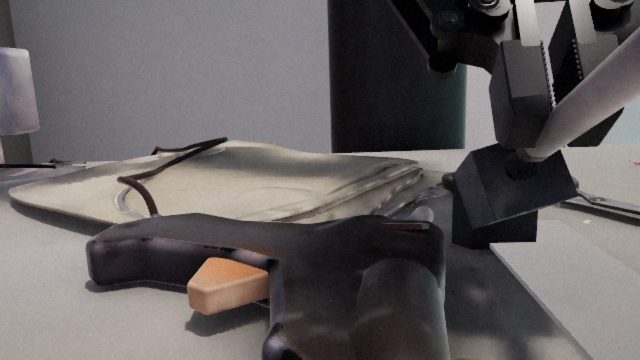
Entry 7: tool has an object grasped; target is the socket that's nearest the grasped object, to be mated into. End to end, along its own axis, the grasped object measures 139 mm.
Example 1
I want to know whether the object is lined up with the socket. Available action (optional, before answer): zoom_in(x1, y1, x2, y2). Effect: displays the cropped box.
zoom_in(500, 90, 600, 190)
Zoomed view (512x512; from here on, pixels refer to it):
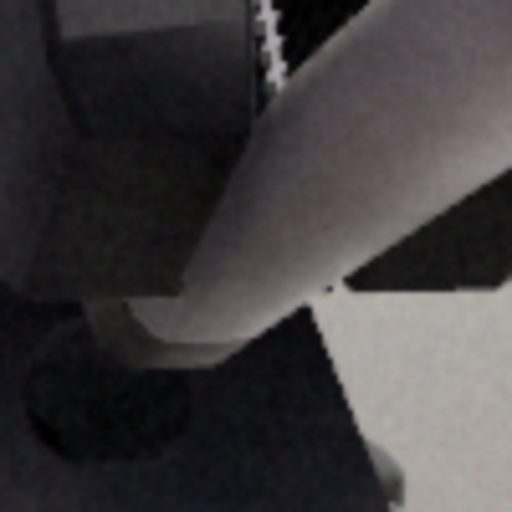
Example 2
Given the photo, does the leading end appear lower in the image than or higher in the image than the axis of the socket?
Higher
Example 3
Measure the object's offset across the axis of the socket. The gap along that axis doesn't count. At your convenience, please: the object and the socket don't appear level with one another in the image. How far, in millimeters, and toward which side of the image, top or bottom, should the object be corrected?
Toward the bottom, 2.9 mm
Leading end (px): (157, 307)
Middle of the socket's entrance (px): (106, 391)
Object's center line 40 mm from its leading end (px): (461, 69)
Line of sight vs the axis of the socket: 18°
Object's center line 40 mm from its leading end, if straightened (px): (468, 64)
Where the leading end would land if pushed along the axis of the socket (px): (118, 337)
